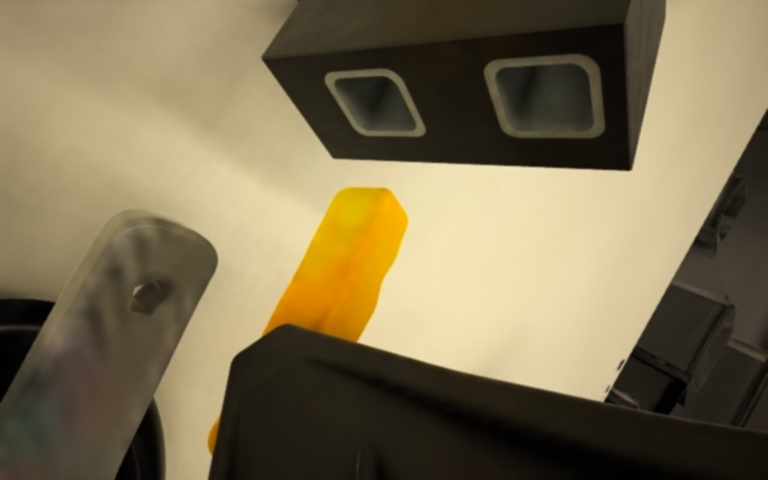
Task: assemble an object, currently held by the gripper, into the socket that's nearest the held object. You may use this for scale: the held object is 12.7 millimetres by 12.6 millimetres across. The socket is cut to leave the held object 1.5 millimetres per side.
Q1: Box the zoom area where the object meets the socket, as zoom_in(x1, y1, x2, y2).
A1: zoom_in(190, 10, 570, 390)
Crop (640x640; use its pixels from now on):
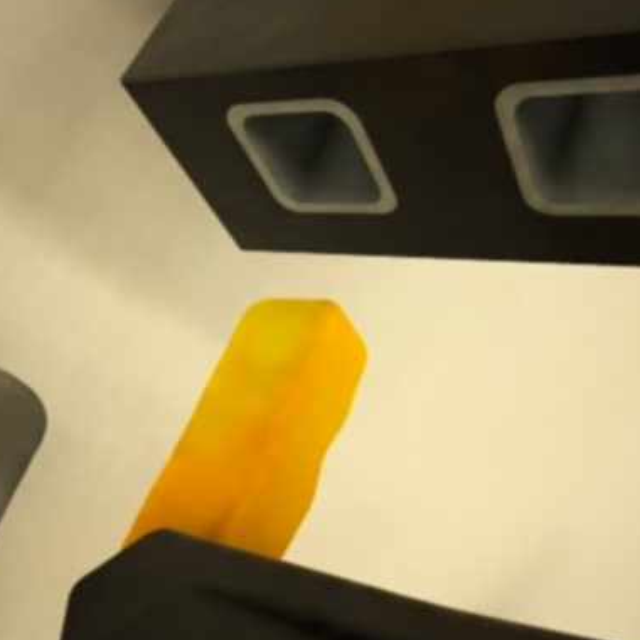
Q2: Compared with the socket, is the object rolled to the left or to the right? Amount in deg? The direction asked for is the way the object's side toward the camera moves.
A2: 3° left
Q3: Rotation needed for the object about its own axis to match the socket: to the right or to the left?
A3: Right
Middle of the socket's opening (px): [312, 160]
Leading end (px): [318, 317]
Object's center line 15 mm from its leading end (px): [266, 426]
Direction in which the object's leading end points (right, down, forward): [0.38, -0.83, 0.41]
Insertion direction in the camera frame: [0.37, -0.84, 0.40]
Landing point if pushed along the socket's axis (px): [378, 190]
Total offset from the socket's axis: 9.1 mm
